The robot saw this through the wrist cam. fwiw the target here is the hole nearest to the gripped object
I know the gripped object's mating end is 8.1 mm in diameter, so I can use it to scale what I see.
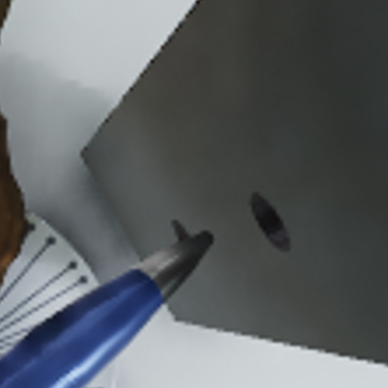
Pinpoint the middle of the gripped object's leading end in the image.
(208, 236)
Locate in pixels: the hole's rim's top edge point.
(254, 197)
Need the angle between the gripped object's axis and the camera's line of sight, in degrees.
55 degrees
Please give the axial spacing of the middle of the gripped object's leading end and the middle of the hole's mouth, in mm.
9.3 mm
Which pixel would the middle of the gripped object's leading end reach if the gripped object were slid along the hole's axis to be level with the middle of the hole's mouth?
(258, 207)
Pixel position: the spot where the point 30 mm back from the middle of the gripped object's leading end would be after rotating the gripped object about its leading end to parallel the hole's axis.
(45, 330)
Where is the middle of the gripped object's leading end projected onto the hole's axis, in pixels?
(219, 252)
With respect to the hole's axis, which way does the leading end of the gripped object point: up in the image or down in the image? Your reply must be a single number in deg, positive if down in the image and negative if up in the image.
-8
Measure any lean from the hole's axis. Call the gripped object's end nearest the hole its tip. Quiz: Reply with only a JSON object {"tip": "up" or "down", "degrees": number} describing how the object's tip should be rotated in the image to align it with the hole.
{"tip": "down", "degrees": 8}
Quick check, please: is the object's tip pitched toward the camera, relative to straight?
No
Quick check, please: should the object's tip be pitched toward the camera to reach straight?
Yes
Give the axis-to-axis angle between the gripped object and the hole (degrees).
22 degrees
